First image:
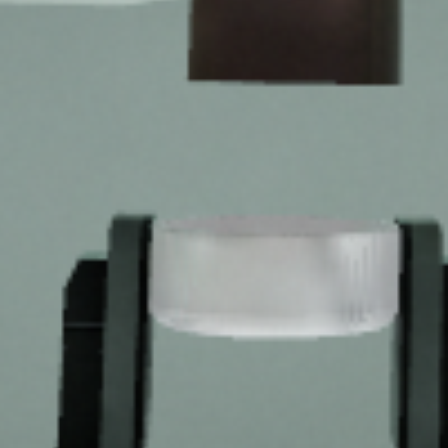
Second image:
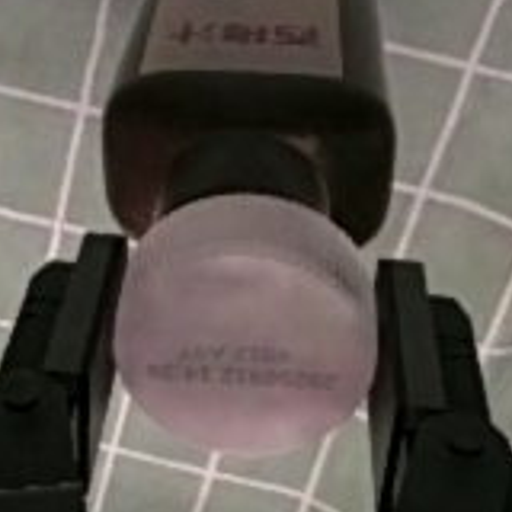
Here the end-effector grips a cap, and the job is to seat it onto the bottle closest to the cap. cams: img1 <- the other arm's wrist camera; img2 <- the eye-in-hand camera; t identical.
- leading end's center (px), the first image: [277, 223]
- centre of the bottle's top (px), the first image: [295, 83]
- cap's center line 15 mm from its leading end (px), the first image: [274, 315]
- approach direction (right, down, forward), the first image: [0.02, -1.00, 0.06]
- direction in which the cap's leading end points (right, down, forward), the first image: [0.02, -1.00, 0.06]
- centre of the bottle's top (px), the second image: [237, 266]
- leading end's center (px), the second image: [247, 299]
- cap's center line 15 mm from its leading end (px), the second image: [243, 358]
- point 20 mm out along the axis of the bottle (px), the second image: [231, 333]
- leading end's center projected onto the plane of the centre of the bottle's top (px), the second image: [253, 222]
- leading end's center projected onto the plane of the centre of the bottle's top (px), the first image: [281, 82]

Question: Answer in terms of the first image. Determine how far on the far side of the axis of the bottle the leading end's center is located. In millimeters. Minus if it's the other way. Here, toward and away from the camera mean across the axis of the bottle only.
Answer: 10.0
